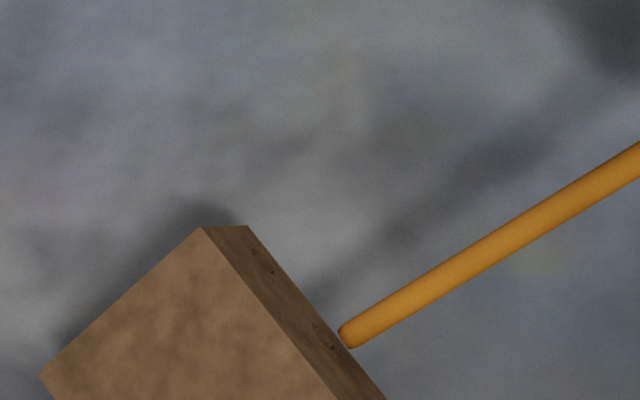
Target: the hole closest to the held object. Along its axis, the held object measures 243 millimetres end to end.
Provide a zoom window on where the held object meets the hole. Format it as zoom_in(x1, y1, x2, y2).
zoom_in(290, 230, 460, 400)
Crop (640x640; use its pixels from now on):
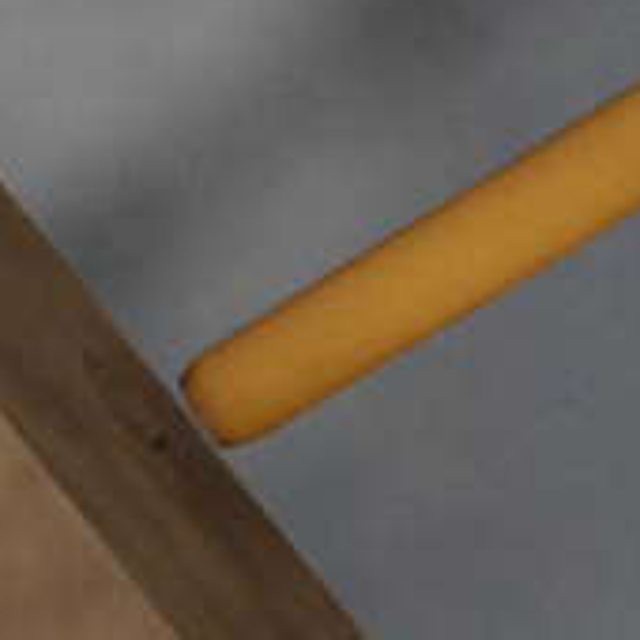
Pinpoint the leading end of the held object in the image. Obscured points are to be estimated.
x=201, y=413
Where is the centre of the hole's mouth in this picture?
x=125, y=402
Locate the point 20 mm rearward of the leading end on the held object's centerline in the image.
x=476, y=245
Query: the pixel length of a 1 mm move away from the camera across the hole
4.3
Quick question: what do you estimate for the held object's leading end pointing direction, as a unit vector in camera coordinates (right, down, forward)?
[-0.84, 0.53, 0.12]
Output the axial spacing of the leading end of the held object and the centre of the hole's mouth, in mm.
3.2
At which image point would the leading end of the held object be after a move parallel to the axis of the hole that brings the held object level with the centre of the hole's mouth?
x=163, y=445
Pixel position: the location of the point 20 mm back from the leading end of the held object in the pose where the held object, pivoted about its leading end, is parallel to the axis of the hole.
x=444, y=208
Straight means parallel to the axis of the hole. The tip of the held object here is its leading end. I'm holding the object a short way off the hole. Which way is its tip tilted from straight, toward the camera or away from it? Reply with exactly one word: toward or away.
toward
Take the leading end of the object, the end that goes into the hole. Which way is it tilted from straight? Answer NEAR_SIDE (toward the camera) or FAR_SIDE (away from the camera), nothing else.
NEAR_SIDE
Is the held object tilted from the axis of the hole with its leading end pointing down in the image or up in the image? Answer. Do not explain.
Up
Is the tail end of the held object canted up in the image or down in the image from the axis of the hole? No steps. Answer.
Down
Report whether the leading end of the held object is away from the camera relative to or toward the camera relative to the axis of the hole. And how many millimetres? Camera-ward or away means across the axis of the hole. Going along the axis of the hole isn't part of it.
0.4 mm away
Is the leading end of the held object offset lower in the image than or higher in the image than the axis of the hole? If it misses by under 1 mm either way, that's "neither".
Lower
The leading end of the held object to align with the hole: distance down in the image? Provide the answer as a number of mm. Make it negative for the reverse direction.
-3.6
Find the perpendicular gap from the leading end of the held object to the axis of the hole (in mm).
3.6
